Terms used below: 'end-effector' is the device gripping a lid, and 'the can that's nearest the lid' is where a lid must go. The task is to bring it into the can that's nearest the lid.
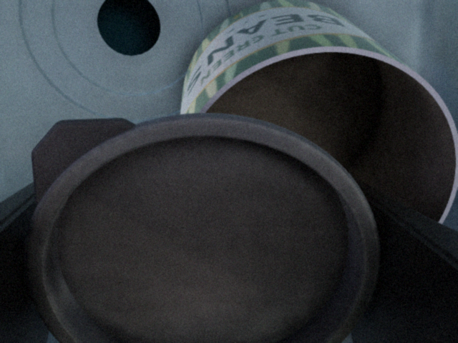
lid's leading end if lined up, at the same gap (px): (327, 214)
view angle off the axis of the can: 31.8 deg
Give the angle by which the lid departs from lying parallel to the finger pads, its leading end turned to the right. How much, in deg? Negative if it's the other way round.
+1.3
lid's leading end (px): (205, 250)
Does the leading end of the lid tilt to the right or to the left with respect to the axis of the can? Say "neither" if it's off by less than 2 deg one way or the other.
neither
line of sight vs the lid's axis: 37.1 deg
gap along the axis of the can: 10.1 mm
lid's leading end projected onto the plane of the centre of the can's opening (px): (204, 222)
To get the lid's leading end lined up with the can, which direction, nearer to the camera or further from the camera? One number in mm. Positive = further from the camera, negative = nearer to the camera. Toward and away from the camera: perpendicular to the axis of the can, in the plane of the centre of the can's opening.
-2.9
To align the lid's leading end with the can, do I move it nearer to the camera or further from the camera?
nearer
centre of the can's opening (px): (317, 189)
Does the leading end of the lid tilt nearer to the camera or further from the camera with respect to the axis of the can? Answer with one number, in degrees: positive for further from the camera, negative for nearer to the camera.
-1.0
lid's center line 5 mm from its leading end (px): (205, 266)
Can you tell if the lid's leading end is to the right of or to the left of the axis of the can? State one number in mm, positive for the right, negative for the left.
-25.3
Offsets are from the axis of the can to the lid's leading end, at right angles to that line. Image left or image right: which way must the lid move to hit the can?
Image right
